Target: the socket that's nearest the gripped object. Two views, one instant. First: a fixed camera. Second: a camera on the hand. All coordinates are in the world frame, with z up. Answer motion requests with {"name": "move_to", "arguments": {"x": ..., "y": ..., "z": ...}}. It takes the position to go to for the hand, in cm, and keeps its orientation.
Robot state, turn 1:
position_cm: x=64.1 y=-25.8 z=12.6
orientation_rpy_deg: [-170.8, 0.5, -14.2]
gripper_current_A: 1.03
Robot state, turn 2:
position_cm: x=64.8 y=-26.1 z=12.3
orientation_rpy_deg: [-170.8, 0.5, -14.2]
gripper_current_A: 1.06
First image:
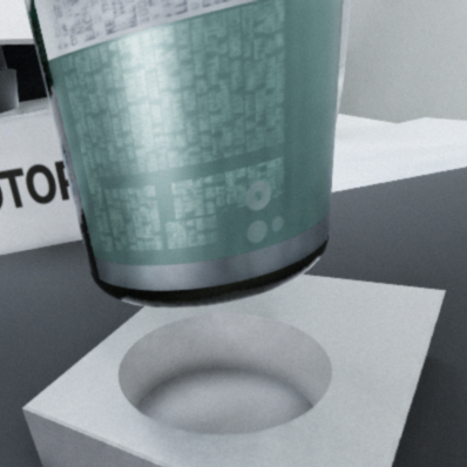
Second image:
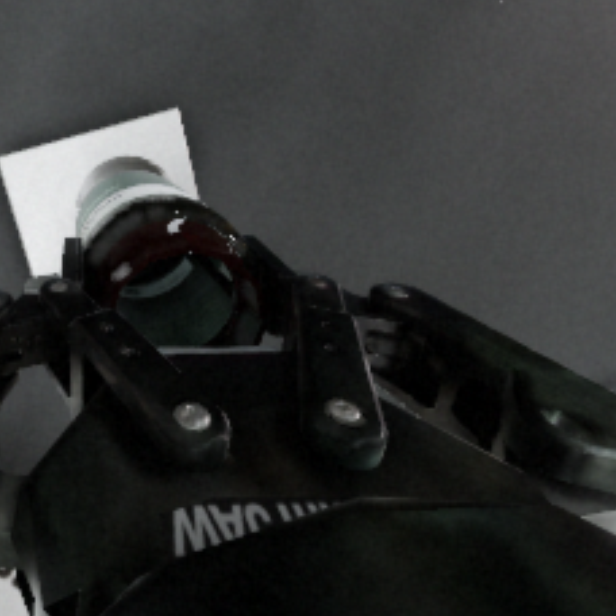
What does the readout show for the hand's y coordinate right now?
-26.1
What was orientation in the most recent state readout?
[-170.8, 0.5, -14.2]
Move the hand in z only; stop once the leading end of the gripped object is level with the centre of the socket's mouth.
{"name": "move_to", "arguments": {"x": 64.8, "y": -26.1, "z": 9.1}}
